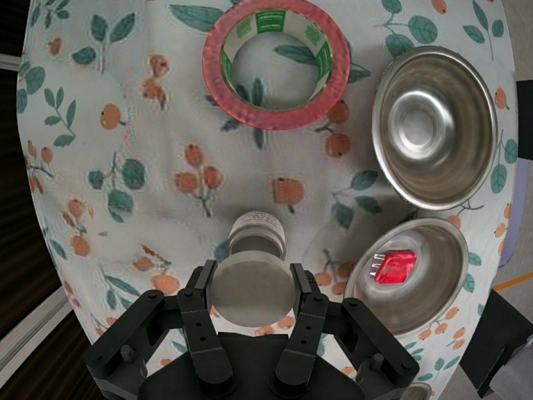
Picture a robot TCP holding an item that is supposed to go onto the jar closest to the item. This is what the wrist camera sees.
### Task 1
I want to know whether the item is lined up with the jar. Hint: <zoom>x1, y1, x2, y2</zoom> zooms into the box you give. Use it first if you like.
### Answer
<zoom>190, 200, 320, 330</zoom>
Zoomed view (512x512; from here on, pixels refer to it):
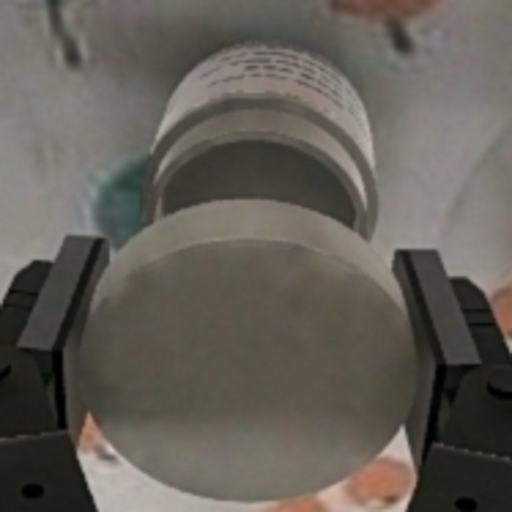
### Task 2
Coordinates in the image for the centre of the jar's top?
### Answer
(255, 234)
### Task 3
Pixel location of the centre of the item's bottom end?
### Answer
(248, 338)
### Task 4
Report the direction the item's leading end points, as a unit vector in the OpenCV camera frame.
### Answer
[-0.04, -0.28, 0.96]
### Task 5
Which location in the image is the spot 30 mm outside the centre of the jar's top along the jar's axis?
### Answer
(246, 319)
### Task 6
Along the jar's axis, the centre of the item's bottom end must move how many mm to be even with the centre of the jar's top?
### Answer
35 mm
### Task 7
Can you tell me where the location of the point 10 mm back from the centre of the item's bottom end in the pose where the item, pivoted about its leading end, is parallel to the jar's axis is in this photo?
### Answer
(244, 374)
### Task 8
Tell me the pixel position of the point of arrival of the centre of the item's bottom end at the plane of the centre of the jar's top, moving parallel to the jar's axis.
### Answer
(259, 235)
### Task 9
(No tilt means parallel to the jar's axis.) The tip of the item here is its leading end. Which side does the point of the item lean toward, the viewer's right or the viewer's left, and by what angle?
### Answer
The viewer's left, 3.1°
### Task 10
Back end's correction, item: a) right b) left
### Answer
b
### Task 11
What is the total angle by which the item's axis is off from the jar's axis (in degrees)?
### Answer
3.3 degrees
